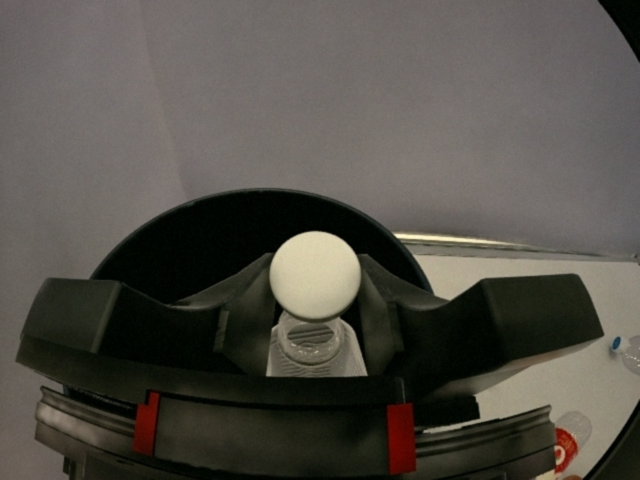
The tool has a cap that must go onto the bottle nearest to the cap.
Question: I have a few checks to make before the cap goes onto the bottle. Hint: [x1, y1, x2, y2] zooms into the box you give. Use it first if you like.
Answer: [230, 180, 430, 380]
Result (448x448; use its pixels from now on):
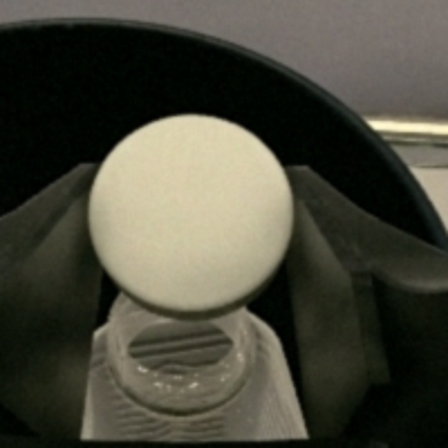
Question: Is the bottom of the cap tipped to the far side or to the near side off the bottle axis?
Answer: Far side
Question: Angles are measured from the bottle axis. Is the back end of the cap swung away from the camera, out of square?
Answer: No
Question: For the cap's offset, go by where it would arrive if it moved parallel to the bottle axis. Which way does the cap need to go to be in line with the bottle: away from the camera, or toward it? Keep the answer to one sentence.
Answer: It needs to go away from the camera.
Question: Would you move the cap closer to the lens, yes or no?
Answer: No
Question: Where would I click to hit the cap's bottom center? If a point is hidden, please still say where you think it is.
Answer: [192, 225]
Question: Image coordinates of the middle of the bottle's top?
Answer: [178, 318]
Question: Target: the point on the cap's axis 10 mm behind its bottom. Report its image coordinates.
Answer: [190, 211]
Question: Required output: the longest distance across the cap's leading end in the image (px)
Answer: 192
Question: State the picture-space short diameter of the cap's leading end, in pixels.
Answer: 184
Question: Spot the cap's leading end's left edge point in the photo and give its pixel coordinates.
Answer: [96, 229]
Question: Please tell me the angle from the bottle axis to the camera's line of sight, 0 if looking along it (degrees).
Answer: 31
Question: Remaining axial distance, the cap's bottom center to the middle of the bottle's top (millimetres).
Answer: 40 mm
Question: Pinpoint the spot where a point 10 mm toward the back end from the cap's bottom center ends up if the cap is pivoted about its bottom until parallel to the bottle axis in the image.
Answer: [191, 193]
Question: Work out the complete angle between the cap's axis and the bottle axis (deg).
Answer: 24
